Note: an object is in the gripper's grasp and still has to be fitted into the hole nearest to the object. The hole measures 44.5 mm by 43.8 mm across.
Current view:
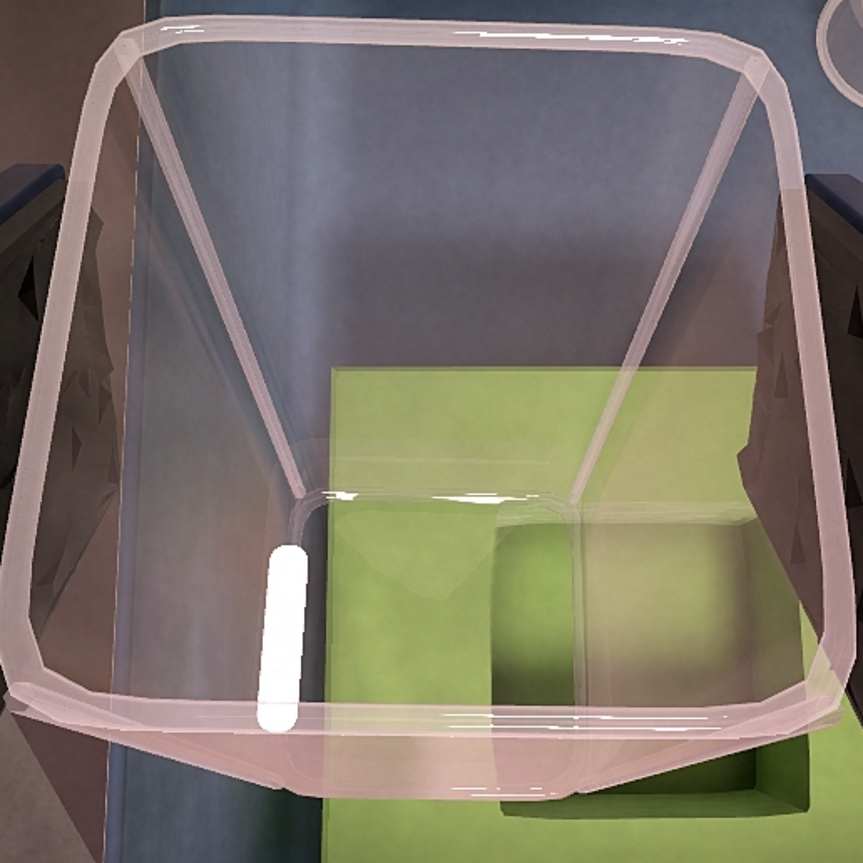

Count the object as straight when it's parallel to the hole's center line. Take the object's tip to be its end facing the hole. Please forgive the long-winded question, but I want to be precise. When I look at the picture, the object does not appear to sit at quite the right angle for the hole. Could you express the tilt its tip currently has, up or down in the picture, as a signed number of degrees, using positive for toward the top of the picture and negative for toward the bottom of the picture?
-11°

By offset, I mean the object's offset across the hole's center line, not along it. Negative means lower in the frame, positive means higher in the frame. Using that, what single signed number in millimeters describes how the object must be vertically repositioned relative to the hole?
-2.3 mm

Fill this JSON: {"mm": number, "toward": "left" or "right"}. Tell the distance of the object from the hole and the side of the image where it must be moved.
{"mm": 30.2, "toward": "right"}
